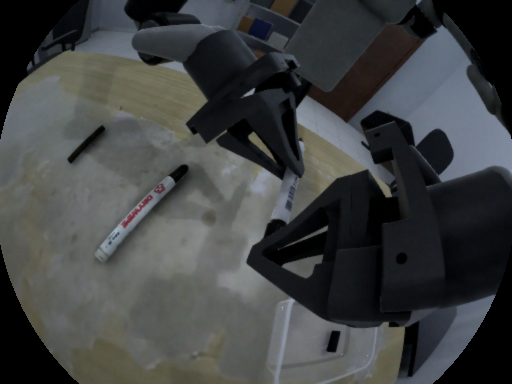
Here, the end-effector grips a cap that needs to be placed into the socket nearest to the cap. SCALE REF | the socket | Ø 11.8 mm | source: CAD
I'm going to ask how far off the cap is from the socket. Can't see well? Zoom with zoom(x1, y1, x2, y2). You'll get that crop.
zoom(230, 180, 330, 280)
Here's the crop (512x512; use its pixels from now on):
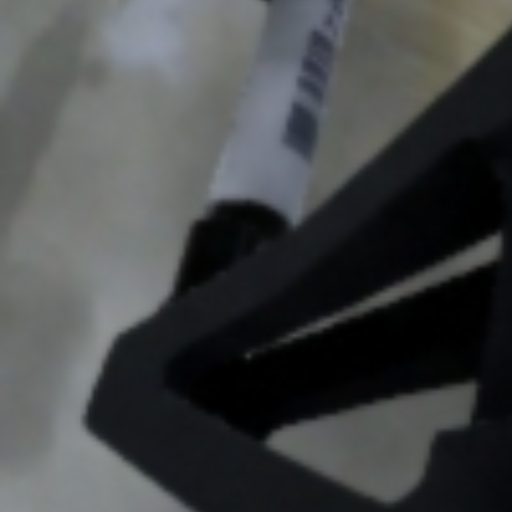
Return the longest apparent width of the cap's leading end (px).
78
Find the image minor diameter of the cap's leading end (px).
39
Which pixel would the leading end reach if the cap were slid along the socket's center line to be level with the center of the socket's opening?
(232, 219)
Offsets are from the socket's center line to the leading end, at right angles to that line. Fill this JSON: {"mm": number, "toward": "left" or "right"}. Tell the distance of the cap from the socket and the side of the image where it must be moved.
{"mm": 2.6, "toward": "right"}
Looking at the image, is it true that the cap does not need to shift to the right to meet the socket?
No
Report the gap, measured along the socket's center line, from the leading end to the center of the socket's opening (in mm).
3.0
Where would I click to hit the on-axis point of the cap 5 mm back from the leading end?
(220, 264)
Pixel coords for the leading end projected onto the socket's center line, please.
(244, 240)
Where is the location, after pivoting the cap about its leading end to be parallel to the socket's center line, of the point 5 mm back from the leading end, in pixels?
(219, 264)
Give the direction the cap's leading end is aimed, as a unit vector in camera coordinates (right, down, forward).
[0.27, -0.73, 0.63]
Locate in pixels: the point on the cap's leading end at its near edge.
(233, 216)
